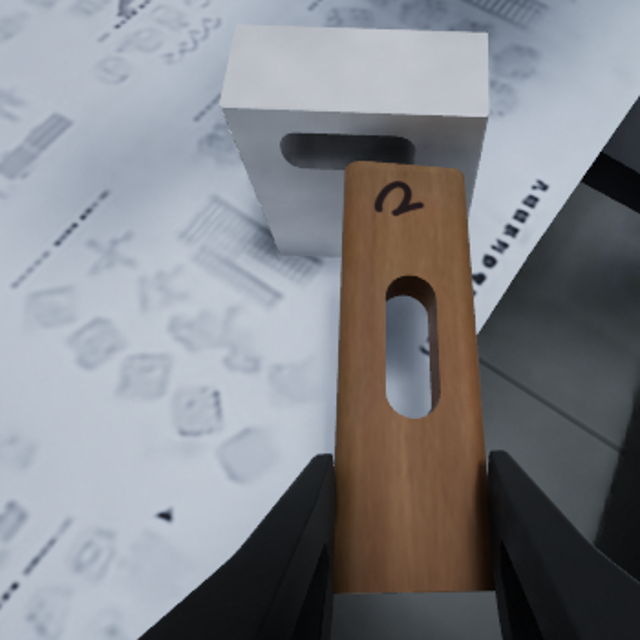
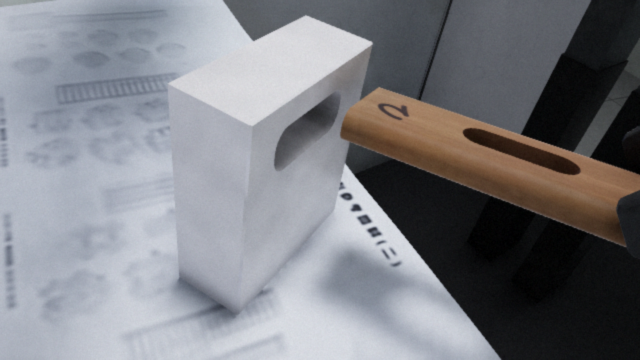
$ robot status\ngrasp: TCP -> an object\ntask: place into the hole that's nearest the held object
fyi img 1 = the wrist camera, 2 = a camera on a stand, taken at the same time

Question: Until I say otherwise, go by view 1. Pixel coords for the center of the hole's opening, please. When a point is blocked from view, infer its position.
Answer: (348, 153)

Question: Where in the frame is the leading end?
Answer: (404, 177)

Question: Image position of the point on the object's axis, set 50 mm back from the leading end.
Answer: (409, 377)

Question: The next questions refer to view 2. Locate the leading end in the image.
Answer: (361, 111)

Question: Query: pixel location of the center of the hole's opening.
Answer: (309, 129)

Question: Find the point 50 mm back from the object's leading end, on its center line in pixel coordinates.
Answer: (533, 173)

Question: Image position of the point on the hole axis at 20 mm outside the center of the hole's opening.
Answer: (371, 159)

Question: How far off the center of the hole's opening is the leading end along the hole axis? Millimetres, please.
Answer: 9 mm

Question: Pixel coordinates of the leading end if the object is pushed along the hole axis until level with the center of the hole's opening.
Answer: (336, 100)

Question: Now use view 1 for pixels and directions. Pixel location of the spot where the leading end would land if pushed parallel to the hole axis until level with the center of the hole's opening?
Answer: (406, 147)

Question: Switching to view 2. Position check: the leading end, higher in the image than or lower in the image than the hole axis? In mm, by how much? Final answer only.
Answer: higher, 11 mm

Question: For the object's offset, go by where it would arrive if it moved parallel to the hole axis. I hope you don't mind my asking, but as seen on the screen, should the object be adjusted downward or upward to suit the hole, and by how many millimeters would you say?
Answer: Downward, 11 mm

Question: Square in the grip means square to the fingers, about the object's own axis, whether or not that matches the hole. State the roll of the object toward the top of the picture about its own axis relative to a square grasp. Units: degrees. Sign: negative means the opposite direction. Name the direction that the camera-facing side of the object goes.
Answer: +9.3

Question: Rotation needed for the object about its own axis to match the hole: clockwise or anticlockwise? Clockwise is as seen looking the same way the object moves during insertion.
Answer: anticlockwise

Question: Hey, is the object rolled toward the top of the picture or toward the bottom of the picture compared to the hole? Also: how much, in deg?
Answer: up, 8.2 degrees

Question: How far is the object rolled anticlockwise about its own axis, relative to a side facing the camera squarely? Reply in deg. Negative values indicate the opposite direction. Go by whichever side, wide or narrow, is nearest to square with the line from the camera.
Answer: +23.8

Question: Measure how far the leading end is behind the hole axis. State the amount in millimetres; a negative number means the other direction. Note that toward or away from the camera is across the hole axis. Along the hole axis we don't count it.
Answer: +10

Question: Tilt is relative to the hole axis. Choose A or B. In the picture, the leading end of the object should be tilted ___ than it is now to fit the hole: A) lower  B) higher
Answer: B

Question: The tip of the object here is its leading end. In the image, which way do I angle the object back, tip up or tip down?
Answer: Tip up
